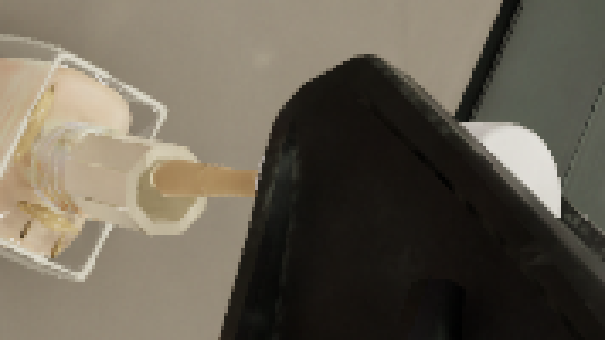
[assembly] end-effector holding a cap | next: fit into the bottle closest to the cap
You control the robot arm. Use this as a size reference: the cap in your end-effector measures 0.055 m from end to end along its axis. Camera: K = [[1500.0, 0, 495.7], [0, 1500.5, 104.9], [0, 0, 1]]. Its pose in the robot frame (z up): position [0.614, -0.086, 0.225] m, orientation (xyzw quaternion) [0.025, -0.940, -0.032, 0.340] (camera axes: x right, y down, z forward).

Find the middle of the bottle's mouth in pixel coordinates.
[167, 190]
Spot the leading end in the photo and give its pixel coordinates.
[156, 176]
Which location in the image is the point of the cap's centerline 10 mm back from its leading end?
[209, 180]
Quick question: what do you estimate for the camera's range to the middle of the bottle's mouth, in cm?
18.3 cm
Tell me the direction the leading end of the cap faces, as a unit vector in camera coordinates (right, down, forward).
[-0.75, -0.02, 0.66]
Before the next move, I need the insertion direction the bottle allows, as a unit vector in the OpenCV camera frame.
[-0.64, -0.08, 0.77]
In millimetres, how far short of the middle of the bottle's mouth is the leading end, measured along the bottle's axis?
2.1 mm
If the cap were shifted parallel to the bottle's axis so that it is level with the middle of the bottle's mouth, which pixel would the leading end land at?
[148, 174]
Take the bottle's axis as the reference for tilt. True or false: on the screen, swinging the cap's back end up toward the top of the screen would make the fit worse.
True
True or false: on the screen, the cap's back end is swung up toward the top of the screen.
True
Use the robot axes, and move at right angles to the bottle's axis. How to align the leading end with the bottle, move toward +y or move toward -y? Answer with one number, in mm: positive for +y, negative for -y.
+2.0
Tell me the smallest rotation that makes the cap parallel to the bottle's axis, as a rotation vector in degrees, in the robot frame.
[-4, 9, 0]
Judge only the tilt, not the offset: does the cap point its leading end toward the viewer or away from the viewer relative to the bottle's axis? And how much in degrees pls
toward, 7.5 deg
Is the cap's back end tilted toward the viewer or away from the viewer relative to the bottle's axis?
away
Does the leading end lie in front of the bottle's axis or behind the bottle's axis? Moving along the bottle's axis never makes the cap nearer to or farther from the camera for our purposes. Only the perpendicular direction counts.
in front
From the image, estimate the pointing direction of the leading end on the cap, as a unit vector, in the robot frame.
[0.15, 0.06, -0.99]
